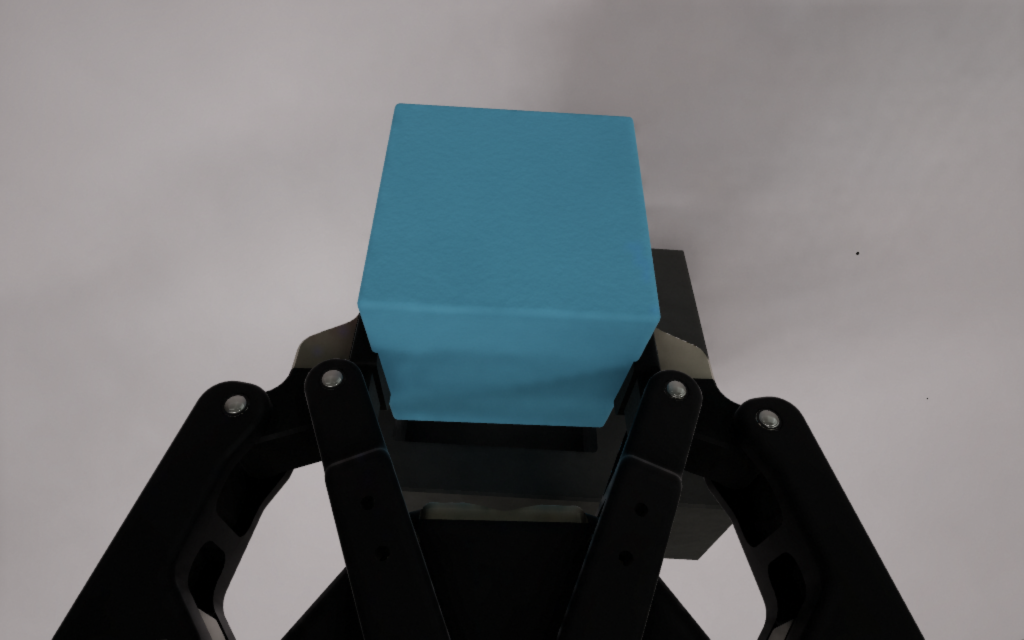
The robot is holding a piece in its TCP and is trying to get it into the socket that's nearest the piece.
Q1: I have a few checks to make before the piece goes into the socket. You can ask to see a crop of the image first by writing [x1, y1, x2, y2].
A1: [200, 0, 740, 540]
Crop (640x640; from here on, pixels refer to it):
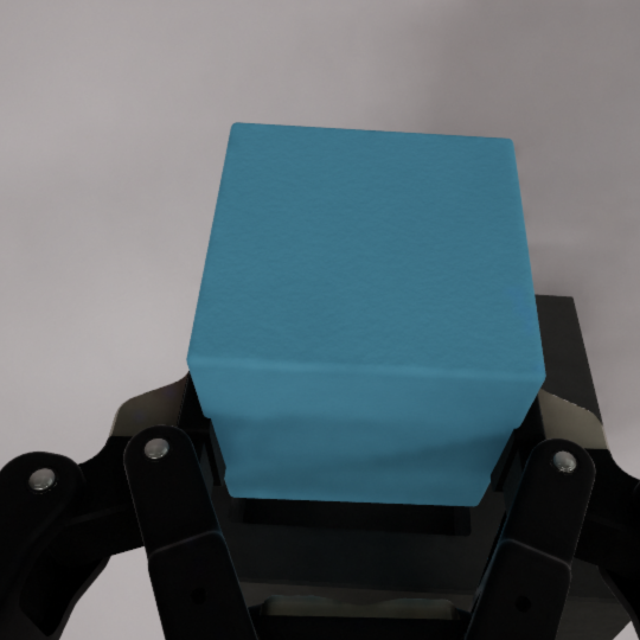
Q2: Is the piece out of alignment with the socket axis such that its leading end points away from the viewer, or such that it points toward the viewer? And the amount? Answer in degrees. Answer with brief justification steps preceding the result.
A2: If it were straight, the piece would be seen about 39° from end-on
It's seen about 30° from end-on
Its tail end leans 39 - 30 = 9° toward the viewer, so its leading end points away from the viewer
Answer: away, 9°
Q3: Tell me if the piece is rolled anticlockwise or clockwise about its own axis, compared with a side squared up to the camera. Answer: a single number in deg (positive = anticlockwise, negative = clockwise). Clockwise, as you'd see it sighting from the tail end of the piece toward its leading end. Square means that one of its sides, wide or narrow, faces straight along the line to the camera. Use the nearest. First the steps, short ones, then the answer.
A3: Across its leading end, its midline runs from (243, 389) to (471, 399)
Square to the camera, that would run from (244, 385) to (471, 403)
So it's rolled about 2° anticlockwise
Answer: 2
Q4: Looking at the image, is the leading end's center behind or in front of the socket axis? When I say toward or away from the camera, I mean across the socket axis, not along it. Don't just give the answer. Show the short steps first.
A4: Leading end at (358, 394), socket at (355, 429)
Gap along the axis ≈ 20.4 mm
Pushed straight in, it lands at (354, 439)
Its miss has a component of 10.1 px toward the viewer
Scale that way ≈ 2.83 px/mm
Offset = 10.1 / 2.83 = 3.6 mm
Answer: in front
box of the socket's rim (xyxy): [226, 341, 471, 536]
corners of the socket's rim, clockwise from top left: (261, 341), (458, 354), (471, 536), (226, 522)
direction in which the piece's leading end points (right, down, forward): [-0.06, 0.52, 0.85]
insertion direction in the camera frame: [-0.06, 0.64, 0.76]
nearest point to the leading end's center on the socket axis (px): (358, 384)
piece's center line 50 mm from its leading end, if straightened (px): (369, 242)
